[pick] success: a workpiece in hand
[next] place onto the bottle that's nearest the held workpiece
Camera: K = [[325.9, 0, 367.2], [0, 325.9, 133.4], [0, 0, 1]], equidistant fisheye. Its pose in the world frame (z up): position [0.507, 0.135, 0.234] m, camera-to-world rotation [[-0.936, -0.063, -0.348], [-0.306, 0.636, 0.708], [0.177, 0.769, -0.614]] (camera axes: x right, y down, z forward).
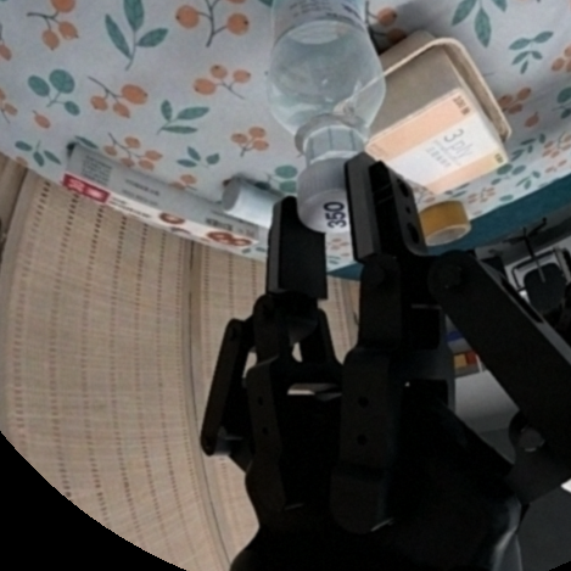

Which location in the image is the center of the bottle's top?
(337, 168)

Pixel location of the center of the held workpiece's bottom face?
(334, 182)

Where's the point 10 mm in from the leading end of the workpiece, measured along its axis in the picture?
(337, 204)

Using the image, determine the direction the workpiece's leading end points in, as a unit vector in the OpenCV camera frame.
[-0.17, -0.69, 0.70]

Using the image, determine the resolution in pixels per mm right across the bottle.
2.5

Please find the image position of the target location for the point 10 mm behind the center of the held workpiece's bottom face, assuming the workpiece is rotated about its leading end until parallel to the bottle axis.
(338, 205)

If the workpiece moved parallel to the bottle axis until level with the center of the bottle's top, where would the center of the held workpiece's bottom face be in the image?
(332, 169)

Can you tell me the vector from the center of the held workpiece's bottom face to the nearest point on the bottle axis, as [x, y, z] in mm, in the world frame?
[-1.6, -0.8, 0.0]

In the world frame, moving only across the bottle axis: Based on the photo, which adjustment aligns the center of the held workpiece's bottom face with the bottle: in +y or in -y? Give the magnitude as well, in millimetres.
-y, 1 mm

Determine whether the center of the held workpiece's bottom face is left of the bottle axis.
yes

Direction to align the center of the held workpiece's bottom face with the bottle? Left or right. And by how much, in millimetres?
right, 2 mm

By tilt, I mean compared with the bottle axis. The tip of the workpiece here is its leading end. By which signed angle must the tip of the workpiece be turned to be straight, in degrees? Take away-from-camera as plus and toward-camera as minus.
-7°

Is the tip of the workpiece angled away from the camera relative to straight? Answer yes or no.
yes

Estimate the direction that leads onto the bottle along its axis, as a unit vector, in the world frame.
[0.00, 0.00, -1.00]

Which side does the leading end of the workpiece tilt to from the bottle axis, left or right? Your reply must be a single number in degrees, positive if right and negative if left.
0

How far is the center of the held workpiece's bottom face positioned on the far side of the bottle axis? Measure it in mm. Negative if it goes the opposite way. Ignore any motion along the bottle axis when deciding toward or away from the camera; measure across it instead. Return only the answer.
0
